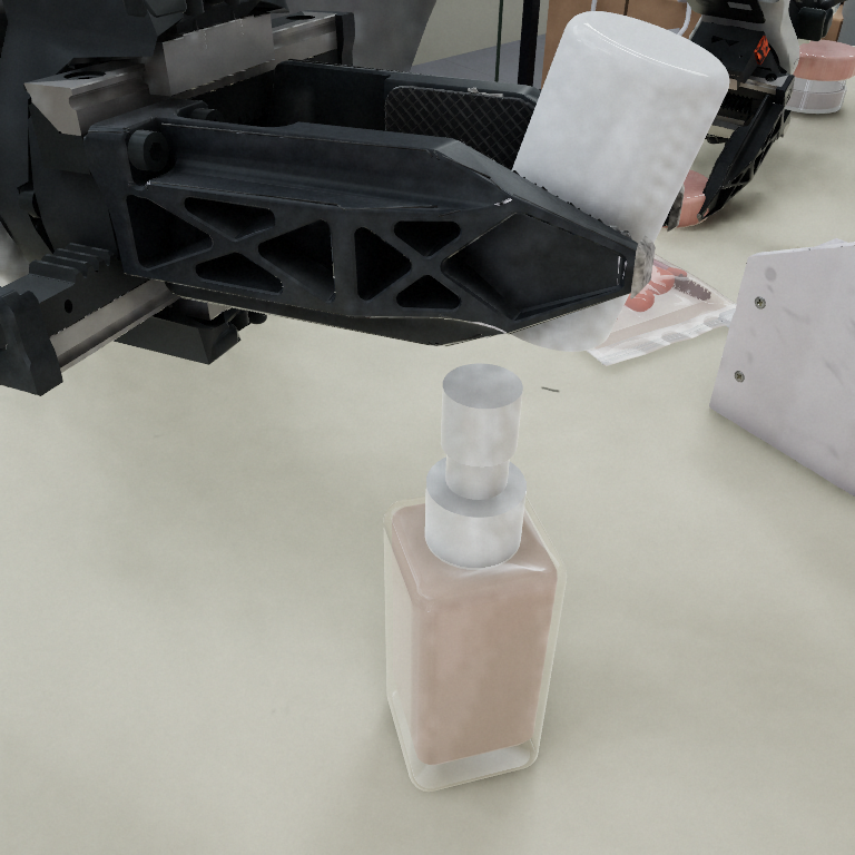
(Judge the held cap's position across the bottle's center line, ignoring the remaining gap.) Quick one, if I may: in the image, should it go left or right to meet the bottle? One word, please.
left
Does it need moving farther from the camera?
Yes.
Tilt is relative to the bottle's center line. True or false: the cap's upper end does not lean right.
false
